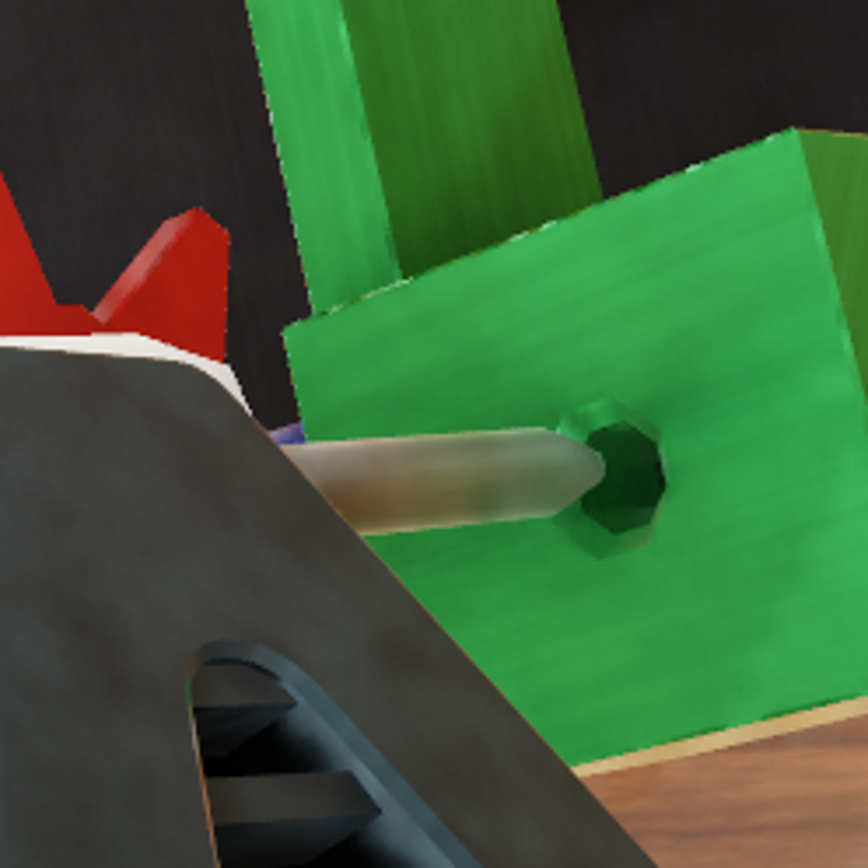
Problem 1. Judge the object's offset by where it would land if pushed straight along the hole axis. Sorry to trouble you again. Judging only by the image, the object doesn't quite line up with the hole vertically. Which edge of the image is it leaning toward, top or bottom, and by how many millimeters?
Top, 0.6 mm
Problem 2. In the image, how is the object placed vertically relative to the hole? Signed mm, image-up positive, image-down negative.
+0.6 mm
